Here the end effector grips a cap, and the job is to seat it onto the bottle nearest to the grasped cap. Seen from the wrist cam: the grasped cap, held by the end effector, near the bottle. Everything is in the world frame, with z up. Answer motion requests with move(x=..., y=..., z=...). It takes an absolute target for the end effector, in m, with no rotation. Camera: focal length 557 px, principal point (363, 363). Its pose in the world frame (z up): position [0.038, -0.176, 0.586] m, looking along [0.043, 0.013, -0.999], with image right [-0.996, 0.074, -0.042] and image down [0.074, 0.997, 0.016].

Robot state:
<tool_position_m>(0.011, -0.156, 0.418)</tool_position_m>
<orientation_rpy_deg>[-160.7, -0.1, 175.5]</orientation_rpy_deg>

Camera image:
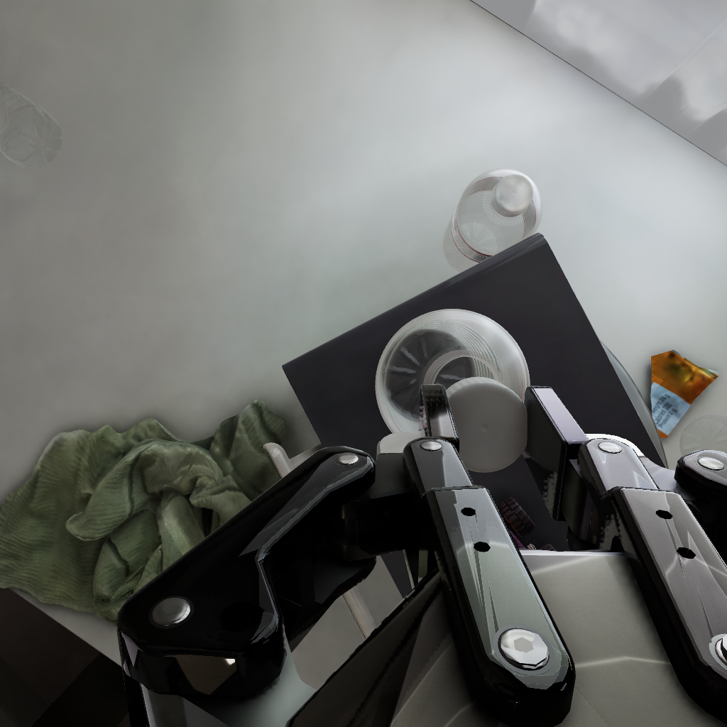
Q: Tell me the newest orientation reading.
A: [-160.7, -0.1, 175.5]
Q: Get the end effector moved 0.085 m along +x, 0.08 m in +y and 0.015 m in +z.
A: move(x=0.096, y=-0.076, z=0.433)
